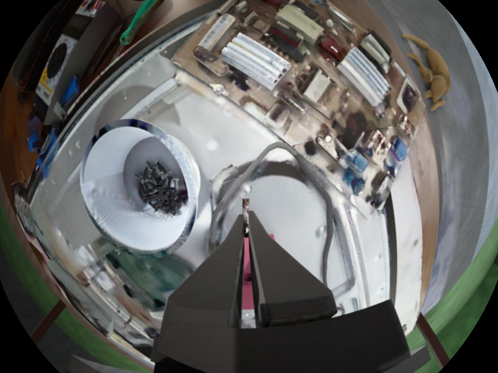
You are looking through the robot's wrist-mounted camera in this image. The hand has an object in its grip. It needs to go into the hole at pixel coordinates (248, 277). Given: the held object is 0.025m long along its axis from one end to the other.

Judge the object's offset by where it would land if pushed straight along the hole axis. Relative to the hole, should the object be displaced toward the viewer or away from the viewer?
Toward the viewer
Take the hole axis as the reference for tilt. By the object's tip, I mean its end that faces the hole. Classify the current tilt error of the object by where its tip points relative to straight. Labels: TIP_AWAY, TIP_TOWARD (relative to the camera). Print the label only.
TIP_TOWARD
